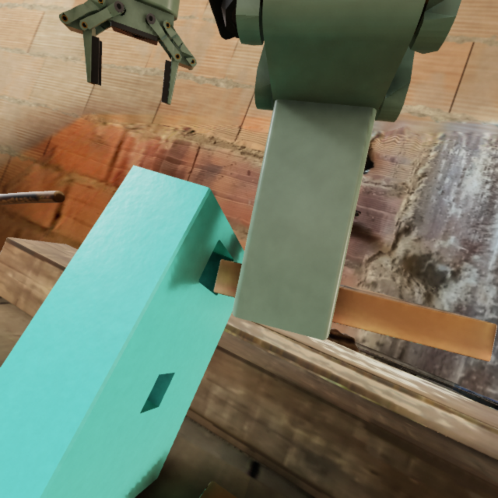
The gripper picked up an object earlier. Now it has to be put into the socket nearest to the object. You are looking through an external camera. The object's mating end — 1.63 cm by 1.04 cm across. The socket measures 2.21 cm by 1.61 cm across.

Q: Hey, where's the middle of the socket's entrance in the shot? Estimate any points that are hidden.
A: (217, 269)
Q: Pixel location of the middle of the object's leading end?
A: (221, 275)
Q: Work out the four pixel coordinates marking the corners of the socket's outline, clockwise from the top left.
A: (219, 238), (234, 259), (217, 296), (197, 282)
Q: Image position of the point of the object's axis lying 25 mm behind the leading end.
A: (298, 293)
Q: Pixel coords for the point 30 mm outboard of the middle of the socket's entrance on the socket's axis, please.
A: (296, 301)
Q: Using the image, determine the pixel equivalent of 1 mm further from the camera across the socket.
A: 1.0
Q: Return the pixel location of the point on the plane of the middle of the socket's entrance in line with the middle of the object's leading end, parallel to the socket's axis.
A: (206, 269)
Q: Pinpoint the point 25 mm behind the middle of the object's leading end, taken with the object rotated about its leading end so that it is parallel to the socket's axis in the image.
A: (294, 304)
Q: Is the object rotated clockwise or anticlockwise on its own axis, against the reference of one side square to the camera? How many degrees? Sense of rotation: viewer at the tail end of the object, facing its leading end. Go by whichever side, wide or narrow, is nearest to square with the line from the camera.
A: 4 deg anticlockwise
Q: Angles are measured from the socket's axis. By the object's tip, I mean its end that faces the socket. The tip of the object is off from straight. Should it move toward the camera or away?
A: away
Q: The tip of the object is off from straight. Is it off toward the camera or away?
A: toward
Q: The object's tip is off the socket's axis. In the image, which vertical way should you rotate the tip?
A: Up
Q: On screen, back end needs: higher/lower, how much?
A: Lower, 8°
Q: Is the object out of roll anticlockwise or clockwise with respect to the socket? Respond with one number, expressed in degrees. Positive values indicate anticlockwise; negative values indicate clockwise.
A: 15
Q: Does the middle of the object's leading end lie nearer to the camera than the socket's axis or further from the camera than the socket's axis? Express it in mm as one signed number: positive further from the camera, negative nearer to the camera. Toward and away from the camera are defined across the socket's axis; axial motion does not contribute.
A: -10
